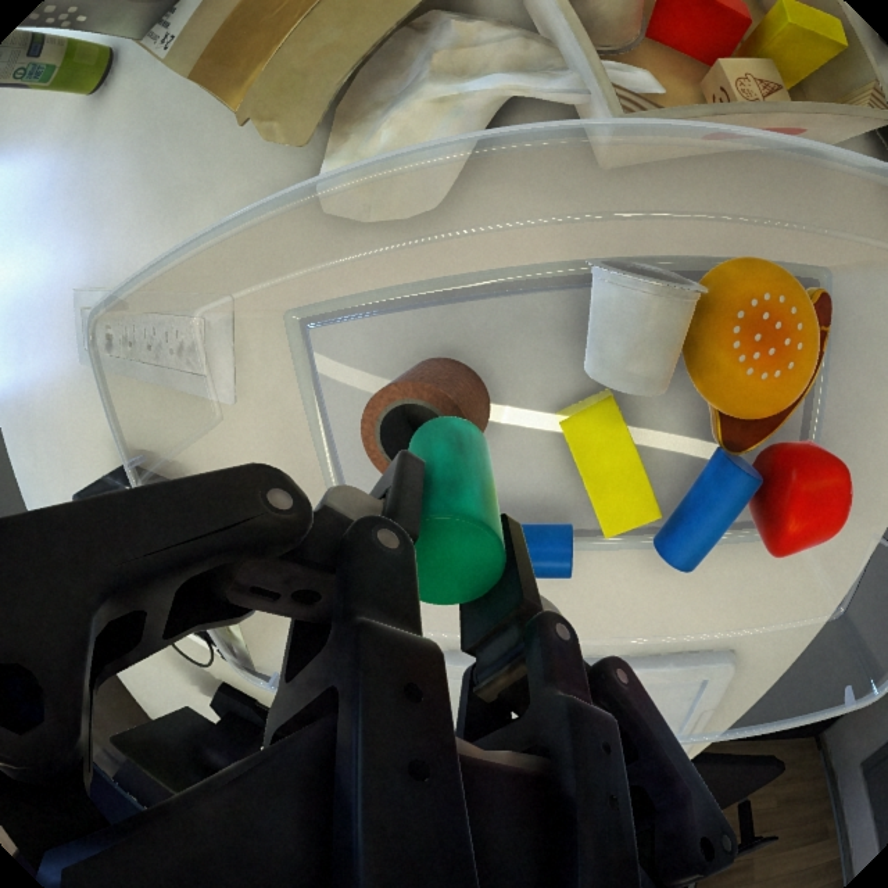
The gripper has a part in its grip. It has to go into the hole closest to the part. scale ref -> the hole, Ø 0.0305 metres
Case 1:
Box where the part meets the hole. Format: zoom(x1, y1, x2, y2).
zoom(290, 300, 630, 640)
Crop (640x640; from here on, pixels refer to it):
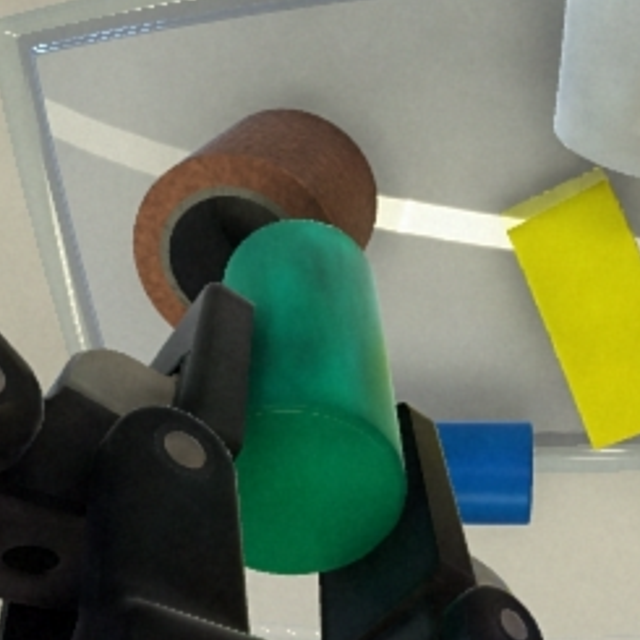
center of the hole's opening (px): (233, 262)
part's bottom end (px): (299, 288)
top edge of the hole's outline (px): (231, 195)
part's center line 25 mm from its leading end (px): (299, 354)
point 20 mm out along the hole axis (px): (200, 302)
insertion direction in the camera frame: [0.26, -0.39, 0.88]
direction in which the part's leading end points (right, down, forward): [0.01, -0.40, 0.91]
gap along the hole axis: 16.6 mm
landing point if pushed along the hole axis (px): (319, 255)
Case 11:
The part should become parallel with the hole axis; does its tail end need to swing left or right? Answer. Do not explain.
left
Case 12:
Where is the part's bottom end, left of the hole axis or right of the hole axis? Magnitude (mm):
18.9 mm right
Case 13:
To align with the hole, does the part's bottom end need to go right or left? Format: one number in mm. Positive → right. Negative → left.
-18.9
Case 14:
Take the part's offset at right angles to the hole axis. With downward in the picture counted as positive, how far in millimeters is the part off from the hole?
-3.7 mm
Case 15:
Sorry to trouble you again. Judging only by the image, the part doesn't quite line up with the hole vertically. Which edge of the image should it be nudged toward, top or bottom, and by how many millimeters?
Bottom, 3.7 mm
